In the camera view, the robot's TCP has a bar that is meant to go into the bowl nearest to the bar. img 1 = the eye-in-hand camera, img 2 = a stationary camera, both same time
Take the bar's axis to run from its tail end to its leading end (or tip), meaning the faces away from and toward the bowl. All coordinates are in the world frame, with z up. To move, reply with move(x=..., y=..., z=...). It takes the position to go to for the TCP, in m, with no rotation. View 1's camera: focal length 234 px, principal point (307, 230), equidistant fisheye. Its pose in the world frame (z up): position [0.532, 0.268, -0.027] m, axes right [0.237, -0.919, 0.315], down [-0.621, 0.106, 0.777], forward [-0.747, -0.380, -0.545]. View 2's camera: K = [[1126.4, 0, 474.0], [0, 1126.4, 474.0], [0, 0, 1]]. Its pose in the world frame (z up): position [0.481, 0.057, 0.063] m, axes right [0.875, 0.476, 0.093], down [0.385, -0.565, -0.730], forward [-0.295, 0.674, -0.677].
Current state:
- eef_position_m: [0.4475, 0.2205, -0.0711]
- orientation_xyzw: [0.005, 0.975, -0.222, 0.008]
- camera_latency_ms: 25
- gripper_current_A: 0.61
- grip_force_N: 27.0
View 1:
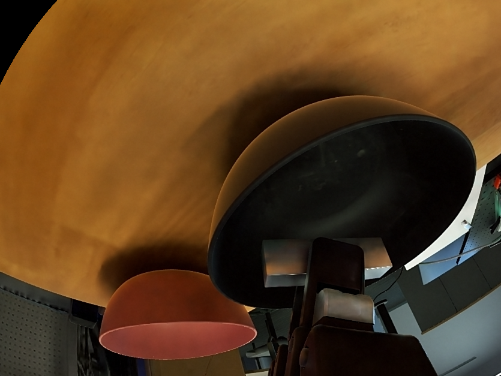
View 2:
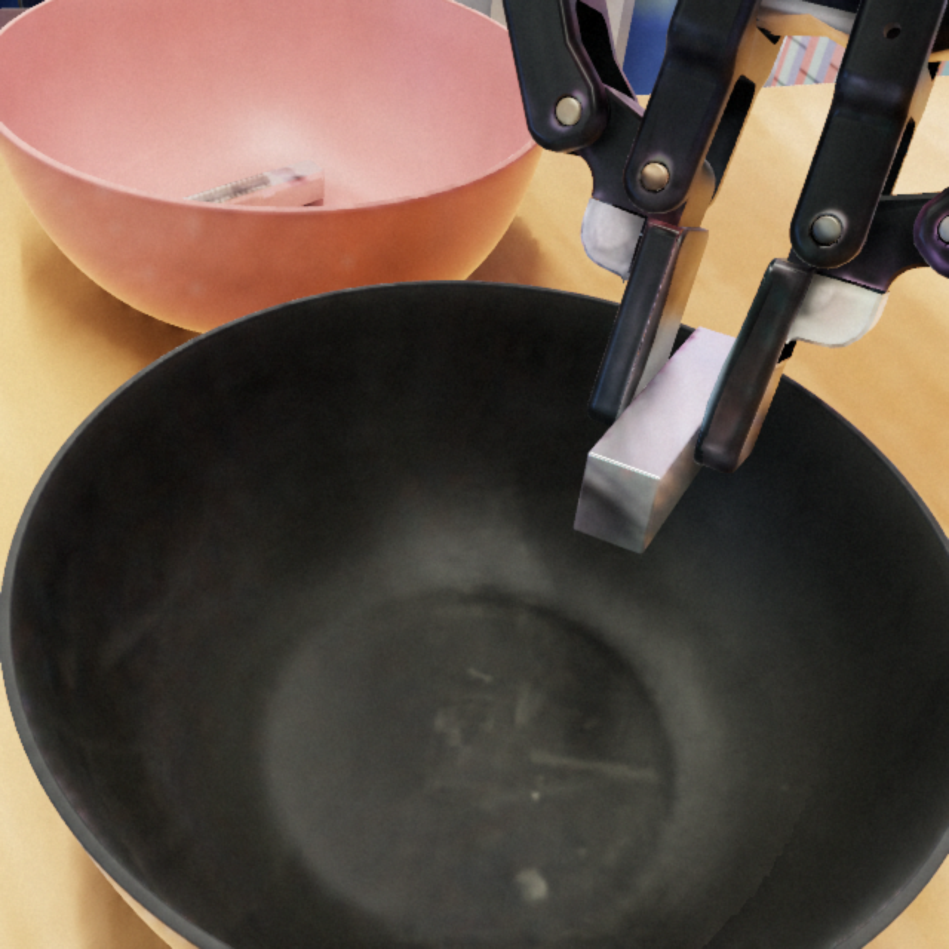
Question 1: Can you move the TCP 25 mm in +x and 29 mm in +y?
move(x=0.4725, y=0.2495, z=-0.0711)
